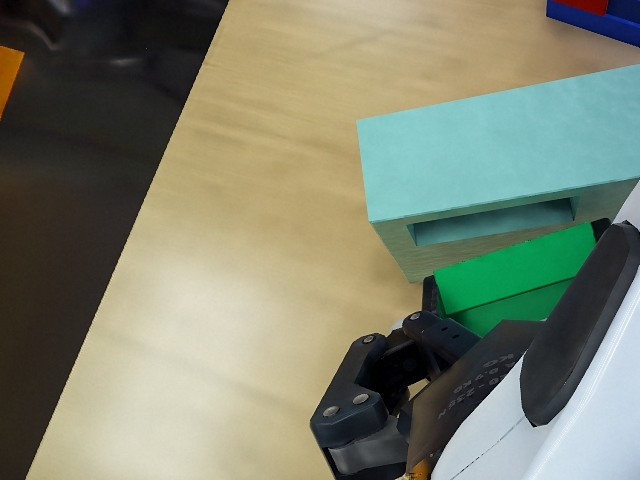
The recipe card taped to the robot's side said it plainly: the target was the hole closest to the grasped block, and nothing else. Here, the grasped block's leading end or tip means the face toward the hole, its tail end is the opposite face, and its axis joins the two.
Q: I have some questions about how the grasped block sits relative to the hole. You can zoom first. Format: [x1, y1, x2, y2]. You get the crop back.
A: [280, 60, 640, 420]
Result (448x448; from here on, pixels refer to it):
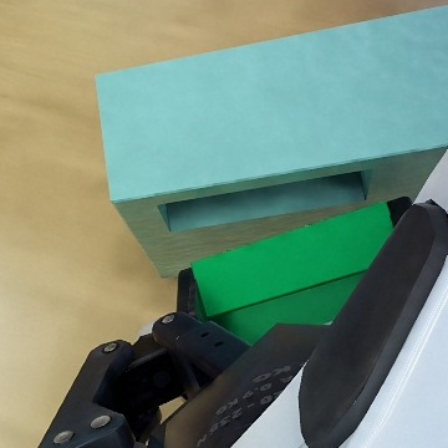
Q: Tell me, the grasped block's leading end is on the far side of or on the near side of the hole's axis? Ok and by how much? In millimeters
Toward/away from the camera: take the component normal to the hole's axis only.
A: far side, 8.3 mm
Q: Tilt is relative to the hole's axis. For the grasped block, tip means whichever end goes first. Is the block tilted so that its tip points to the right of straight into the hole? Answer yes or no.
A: no
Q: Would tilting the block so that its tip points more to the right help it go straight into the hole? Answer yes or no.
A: yes
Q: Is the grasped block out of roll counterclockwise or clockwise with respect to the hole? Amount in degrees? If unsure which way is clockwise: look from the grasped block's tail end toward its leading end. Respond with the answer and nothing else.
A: counterclockwise, 7.9°
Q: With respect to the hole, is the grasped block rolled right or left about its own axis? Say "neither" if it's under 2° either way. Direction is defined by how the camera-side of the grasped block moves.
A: left
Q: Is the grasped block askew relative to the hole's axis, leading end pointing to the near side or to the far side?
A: far side
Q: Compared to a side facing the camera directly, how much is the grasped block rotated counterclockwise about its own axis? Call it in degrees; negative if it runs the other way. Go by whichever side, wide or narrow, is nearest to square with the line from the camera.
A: 4.0
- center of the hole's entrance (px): (264,202)
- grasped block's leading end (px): (292,244)
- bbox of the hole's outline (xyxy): [156, 168, 373, 232]
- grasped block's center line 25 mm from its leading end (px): (315,316)
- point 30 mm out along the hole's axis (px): (279,292)
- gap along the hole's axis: 13.4 mm
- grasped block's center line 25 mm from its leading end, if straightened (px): (305,319)
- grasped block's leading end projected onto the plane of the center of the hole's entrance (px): (285,206)
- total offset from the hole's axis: 10.5 mm
